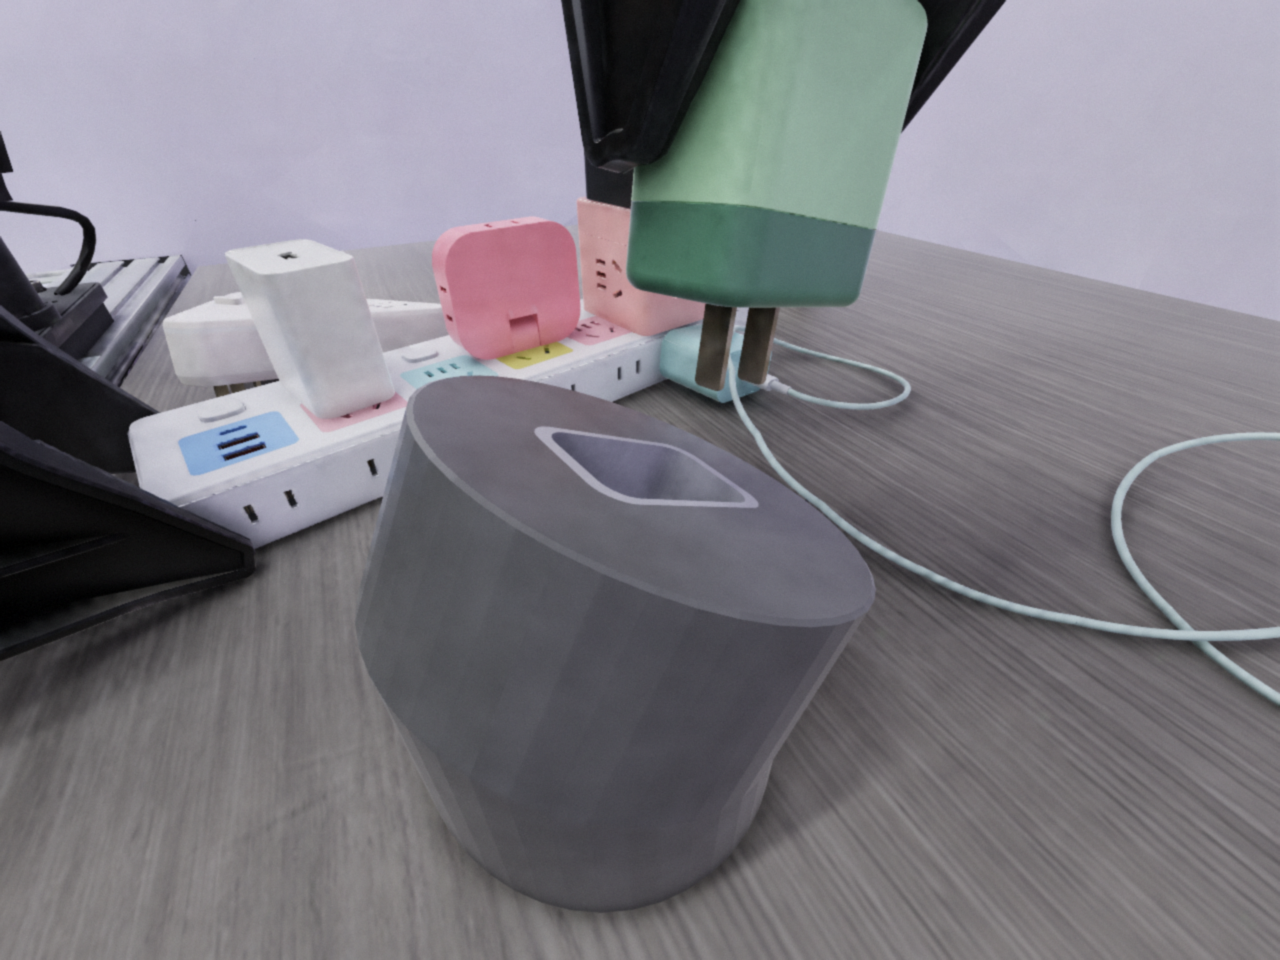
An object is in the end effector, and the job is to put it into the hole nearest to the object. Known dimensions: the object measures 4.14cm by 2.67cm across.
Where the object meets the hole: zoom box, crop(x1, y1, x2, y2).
crop(310, 0, 1040, 730)
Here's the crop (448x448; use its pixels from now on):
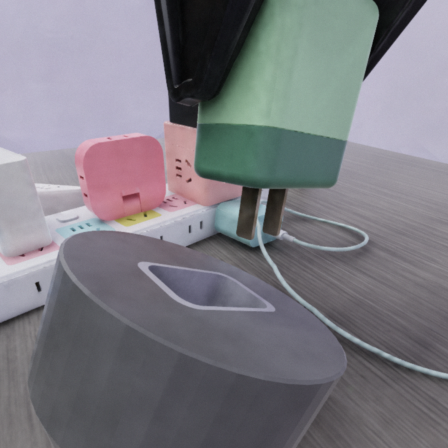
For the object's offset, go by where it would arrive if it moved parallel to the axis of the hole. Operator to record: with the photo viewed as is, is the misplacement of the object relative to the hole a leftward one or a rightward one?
Rightward
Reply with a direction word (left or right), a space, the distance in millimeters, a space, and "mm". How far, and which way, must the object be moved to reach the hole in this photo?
left 7 mm
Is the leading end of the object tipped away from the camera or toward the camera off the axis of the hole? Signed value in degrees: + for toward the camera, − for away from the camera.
-7
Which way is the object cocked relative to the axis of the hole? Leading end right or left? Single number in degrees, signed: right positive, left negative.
15
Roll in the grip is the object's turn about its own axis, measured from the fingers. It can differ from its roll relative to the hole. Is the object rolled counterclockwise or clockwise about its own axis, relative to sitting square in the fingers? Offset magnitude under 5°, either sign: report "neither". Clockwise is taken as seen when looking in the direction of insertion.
neither
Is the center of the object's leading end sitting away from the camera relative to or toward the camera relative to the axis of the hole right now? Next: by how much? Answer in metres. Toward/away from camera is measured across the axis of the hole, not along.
toward, 0.006 m
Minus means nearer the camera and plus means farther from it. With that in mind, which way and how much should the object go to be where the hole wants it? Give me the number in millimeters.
+6 mm
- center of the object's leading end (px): (257, 236)
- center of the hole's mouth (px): (210, 287)
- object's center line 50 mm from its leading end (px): (290, 43)
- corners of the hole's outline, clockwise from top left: (141, 263), (225, 275), (273, 308), (188, 305)
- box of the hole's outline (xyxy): [141, 263, 273, 308]
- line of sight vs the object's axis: 77°
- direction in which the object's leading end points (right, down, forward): [-0.10, 0.91, 0.41]
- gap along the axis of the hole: 0.023 m
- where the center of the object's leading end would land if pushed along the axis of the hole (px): (228, 300)
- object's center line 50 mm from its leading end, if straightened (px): (337, 62)
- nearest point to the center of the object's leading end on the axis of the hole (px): (237, 225)
